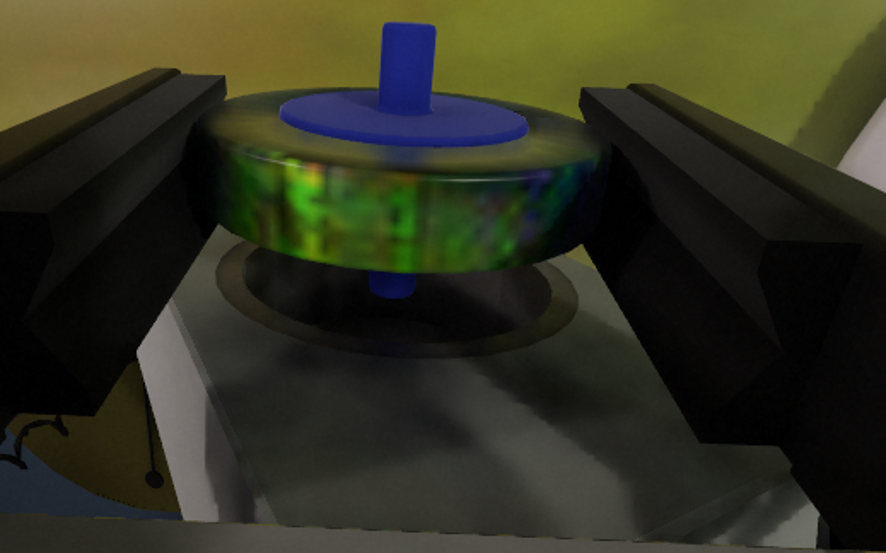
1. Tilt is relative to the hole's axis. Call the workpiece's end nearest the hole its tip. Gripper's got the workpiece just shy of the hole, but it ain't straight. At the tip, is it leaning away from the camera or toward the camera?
Away

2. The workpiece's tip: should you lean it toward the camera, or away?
toward

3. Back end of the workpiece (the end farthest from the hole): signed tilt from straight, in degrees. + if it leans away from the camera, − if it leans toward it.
-4°

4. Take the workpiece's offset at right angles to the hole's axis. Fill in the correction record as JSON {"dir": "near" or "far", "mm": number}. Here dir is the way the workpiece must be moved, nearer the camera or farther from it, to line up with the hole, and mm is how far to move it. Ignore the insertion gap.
{"dir": "far", "mm": 19.6}

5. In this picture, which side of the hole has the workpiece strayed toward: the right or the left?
It has strayed toward the left.

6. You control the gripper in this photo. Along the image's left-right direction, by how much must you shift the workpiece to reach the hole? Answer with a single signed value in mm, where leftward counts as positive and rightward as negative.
-0.6 mm
